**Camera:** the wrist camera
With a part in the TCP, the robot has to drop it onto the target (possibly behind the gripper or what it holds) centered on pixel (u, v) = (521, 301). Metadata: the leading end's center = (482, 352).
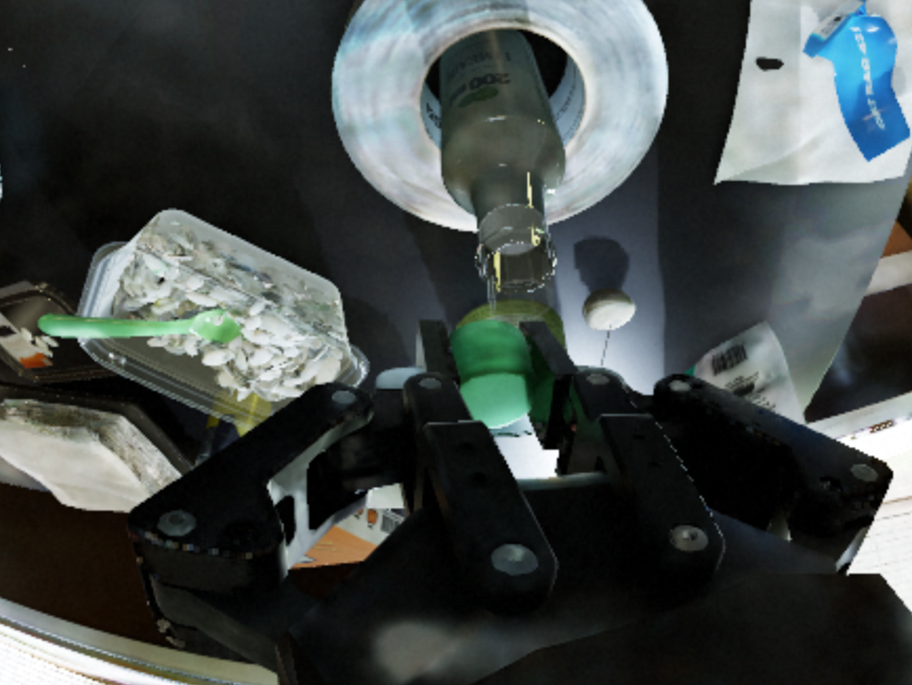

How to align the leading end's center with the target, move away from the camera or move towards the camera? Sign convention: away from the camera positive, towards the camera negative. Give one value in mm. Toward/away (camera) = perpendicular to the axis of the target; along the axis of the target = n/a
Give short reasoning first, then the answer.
Leading end at (482, 352), target at (521, 301)
Gap along the axis ≈ 14.9 mm
Pushed straight on, it lands at (481, 312)
Its miss has a component of 6.7 px away from the camera
Scale that way ≈ 2.18 px/mm
Offset = 6.7 / 2.18 = 3.1 mm
So: -3.1

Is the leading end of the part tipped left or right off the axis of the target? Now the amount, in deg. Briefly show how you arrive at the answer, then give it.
Leading end at (482, 352)
10 mm back along its center line: (487, 377)
If it were straight, that would be at (484, 381)
The difference has a component of 4.1 px right
At about 3.7 px/mm, that's 4.1 / 3.7 = 1.1 mm
Its rear end leans asin(1.1 / 10) = 6° that way, so its leading end points left
So: 6° left

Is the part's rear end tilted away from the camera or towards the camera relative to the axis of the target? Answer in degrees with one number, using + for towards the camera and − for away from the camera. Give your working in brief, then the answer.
If it were straight, the part would be seen about 54° from end-on
It's seen about 45° from end-on
Its rear end leans 54 - 45 = 9° towards the camera, so its leading end points away from the camera
So: 9
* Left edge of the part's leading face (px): (438, 359)
